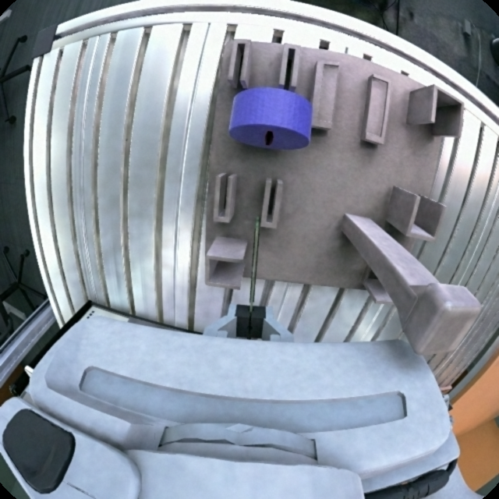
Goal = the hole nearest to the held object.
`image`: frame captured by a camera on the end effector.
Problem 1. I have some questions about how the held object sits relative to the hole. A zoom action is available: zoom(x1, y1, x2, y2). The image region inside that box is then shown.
zoom(90, 100, 390, 400)
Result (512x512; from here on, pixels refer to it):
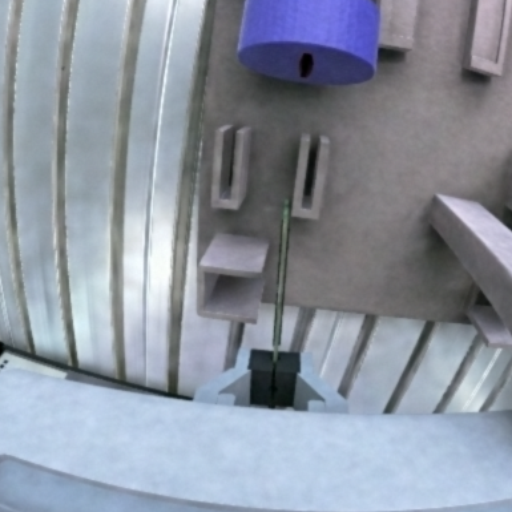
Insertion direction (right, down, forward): [0.13, -0.97, -0.19]
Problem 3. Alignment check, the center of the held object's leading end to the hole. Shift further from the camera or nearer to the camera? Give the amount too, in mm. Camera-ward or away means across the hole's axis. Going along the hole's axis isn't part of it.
2 mm further
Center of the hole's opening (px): (305, 66)
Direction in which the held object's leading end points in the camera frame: [0.06, -0.93, -0.36]
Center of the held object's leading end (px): (286, 208)
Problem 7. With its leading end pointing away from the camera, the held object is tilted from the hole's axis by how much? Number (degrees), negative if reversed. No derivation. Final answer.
-10
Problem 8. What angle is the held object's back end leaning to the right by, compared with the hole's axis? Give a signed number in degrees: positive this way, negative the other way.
3
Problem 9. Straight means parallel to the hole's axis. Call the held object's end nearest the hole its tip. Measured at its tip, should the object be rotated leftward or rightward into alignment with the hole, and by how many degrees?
Rightward, 3°
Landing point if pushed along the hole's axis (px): (304, 65)
